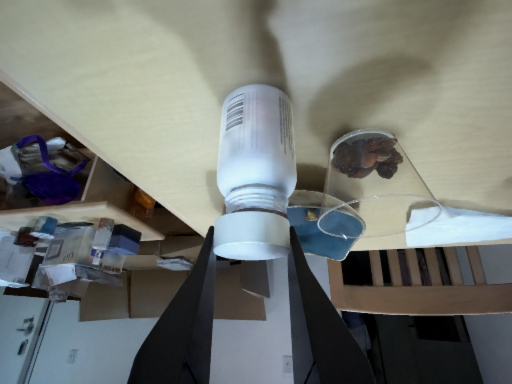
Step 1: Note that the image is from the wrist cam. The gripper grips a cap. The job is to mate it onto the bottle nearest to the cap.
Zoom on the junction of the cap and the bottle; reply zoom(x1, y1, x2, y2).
zoom(190, 150, 330, 290)
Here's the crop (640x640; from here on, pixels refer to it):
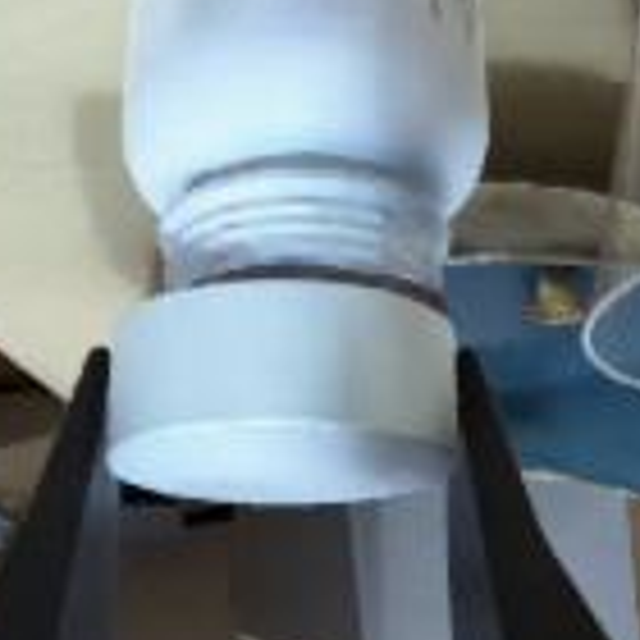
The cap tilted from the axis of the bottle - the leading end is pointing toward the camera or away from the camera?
Toward
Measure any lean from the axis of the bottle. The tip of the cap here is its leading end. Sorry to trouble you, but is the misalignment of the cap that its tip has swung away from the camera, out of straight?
No
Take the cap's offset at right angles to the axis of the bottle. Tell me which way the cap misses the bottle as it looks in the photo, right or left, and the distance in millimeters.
Left, 3 millimeters
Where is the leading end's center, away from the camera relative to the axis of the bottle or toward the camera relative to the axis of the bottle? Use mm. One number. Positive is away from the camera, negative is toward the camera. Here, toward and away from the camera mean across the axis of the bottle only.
2
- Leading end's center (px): (283,339)
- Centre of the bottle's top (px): (305,325)
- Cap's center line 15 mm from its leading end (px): (282,454)
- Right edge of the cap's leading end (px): (453,340)
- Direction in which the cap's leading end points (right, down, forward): [0.00, -0.91, 0.42]
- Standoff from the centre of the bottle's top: 1 mm
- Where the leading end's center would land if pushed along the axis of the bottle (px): (283,329)
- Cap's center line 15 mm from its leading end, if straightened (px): (281,453)
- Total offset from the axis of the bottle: 3 mm
